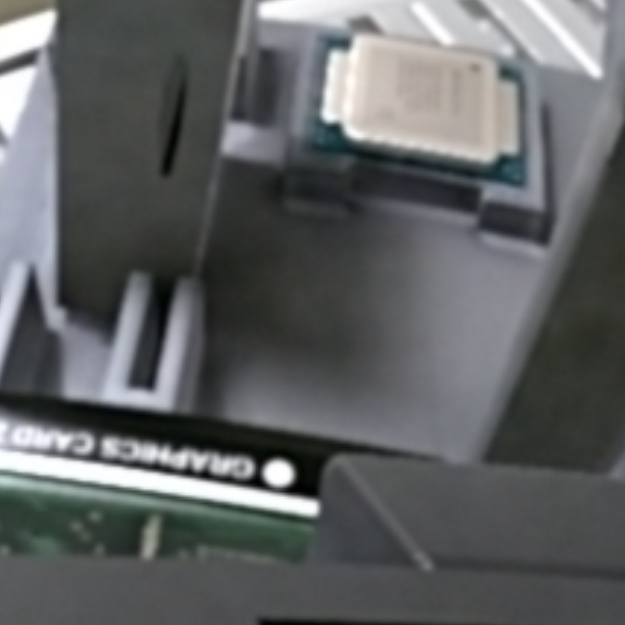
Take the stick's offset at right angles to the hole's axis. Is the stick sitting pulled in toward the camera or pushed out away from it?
Pushed out away from the camera, 6.9 mm.
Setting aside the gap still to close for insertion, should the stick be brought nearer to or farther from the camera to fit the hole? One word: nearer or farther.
nearer
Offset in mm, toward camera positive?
-6.9 mm
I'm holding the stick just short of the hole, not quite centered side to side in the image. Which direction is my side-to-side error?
Rightward.
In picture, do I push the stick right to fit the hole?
No
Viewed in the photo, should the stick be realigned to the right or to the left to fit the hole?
Left
